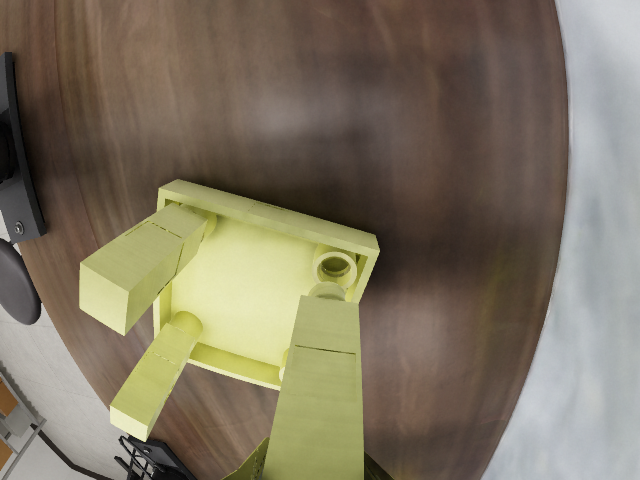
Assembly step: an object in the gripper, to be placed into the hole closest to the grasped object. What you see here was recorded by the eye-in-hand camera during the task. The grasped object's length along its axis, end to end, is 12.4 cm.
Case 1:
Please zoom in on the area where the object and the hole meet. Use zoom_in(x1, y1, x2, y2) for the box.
zoom_in(250, 220, 440, 410)
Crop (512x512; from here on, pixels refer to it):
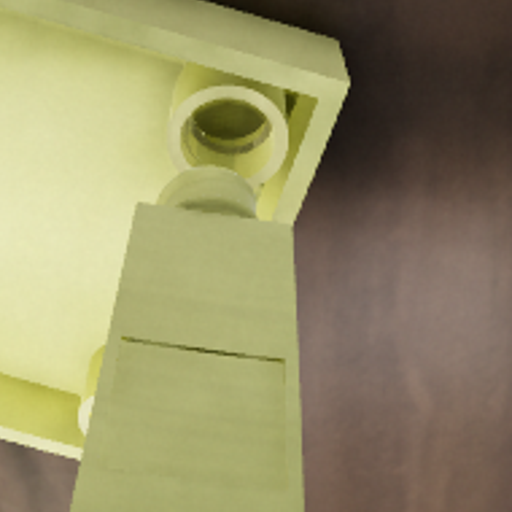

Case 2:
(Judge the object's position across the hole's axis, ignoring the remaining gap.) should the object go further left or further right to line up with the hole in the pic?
further right

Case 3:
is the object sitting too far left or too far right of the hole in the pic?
too far left

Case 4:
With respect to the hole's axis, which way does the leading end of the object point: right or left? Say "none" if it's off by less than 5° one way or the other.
none

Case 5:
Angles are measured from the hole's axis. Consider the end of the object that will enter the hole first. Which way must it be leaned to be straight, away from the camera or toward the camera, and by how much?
Away from the camera, 2°

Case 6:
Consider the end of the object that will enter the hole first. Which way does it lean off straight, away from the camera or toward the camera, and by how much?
Toward the camera, 2°

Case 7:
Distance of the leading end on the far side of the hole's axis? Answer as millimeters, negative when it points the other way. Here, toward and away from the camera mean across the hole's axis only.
-3.3

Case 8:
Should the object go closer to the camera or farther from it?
Farther
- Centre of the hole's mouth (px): [227, 141]
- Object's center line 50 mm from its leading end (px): [196, 360]
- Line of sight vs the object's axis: 34°
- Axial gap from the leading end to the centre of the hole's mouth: 35.2 mm
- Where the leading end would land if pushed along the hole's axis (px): [214, 129]
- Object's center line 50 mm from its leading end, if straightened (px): [200, 353]
